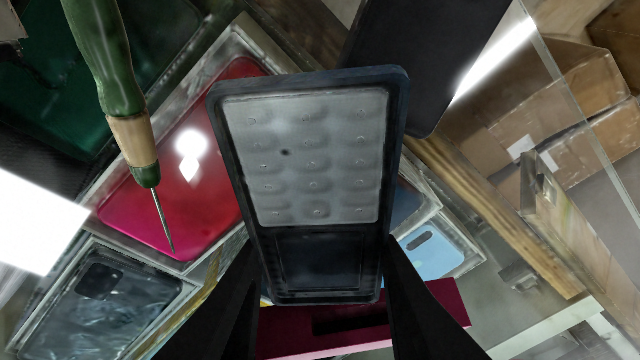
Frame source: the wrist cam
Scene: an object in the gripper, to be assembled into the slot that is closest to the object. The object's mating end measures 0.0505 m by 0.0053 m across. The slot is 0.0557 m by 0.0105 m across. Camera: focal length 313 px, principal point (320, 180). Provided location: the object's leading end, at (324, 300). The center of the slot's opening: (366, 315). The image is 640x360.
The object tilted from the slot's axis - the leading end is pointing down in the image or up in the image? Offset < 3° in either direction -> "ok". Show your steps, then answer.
Leading end at (324, 300)
50 mm back along its center line: (317, 237)
If it were straight, that would be at (320, 266)
The difference has a component of 30.3 px up in the image
At about 2.66 px/mm, that's 30.3 / 2.66 = 11.4 mm
Its tail end leans asin(11.4 / 50) = 13° that way, so its leading end points down in the image
Answer: Down

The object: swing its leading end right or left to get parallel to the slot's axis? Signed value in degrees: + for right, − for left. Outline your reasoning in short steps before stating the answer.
Leading end at (324, 300)
50 mm back along its center line: (317, 237)
If it were straight, that would be at (320, 266)
The difference has a component of 3.2 px left
At about 2.77 px/mm, that's 3.2 / 2.77 = 1.2 mm
Its tail end leans asin(1.2 / 50) = 1° that way, so its leading end points right
Answer: -1

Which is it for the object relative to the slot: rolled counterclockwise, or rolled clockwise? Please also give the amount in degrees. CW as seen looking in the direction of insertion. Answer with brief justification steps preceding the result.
Across its leading end, its midline runs from (275, 301) to (375, 298)
Matched to the slot, that would run from (275, 307) to (373, 292)
So it's rolled about 8° clockwise
Answer: Clockwise, 8°

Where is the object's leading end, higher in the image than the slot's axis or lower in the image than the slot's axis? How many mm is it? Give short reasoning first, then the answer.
Leading end at (324, 300), slot at (366, 315)
Gap along the axis ≈ 10.7 mm
Pushed straight in, it lands at (325, 305)
Its miss has a component of 11.2 px up in the image
Scale that way ≈ 2.11 px/mm
Offset = 11.2 / 2.11 = 5.3 mm
Answer: Higher, 5.3 mm

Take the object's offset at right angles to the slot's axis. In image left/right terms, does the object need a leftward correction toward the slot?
No

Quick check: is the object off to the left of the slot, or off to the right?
It's off to the left.
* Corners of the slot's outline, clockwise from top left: (310, 313), (418, 296), (424, 318), (312, 336)
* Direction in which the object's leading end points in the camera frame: [0.06, 0.73, 0.68]
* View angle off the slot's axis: 12°
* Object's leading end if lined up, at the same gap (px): (368, 311)
